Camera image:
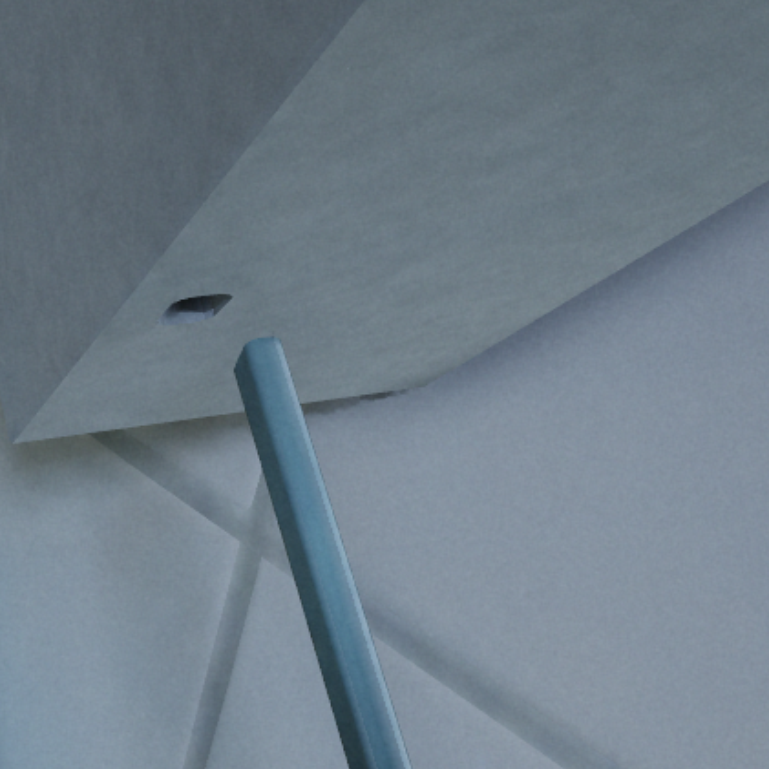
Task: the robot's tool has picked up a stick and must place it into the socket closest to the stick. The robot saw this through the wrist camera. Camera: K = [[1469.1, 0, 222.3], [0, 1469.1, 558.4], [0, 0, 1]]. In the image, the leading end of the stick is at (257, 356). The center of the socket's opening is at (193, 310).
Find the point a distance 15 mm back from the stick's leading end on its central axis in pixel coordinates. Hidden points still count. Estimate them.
(318, 562)
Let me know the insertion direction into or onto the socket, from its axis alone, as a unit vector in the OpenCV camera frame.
[-0.20, -0.97, 0.09]
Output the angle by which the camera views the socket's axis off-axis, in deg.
75°
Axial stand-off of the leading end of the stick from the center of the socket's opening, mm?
4.8 mm
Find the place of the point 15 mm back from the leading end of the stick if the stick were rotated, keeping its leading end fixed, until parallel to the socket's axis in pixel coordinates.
(305, 580)
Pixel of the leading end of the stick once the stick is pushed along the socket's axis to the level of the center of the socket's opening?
(242, 286)
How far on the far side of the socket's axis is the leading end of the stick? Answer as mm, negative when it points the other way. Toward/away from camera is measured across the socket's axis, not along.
-3.2
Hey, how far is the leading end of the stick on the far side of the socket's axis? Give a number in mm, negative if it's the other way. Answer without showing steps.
-3.2
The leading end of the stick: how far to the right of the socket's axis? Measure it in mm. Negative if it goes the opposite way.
+3.5
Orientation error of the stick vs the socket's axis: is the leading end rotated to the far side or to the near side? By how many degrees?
far side, 17°
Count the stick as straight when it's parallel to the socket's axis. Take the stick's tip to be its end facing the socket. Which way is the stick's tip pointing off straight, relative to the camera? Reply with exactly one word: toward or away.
away
